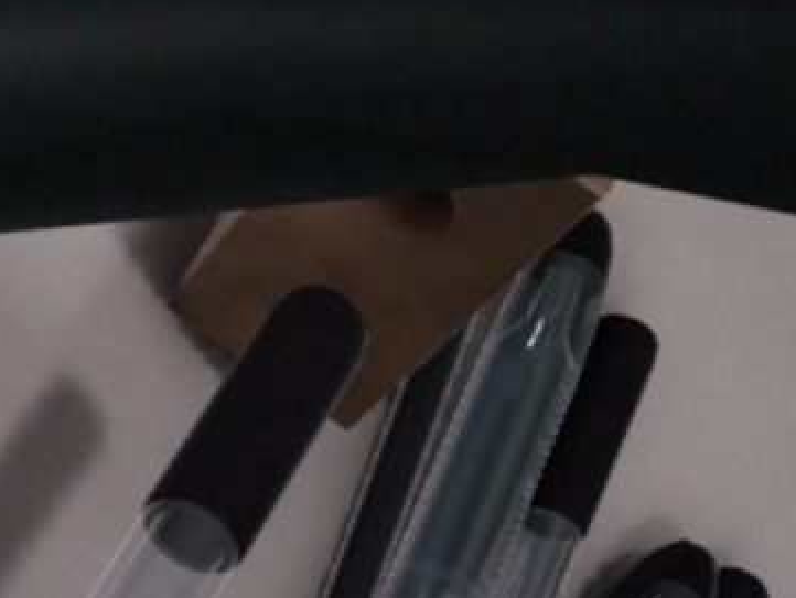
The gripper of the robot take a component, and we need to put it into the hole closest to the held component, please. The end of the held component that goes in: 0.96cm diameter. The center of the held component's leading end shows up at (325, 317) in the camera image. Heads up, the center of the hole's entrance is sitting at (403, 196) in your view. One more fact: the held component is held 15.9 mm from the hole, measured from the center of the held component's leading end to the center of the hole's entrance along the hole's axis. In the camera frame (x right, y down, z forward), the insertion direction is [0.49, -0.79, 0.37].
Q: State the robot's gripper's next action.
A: Tilt the component's rear end 8.8° farther from the camera, pivoting on its leading end. Then push it straight in.
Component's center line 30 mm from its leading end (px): (183, 548)
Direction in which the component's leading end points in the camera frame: [0.47, -0.72, 0.51]
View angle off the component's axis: 48.3°
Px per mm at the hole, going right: 10.8
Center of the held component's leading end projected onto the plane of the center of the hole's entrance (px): (401, 191)
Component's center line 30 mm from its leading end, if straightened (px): (172, 574)
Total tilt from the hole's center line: 8.8°
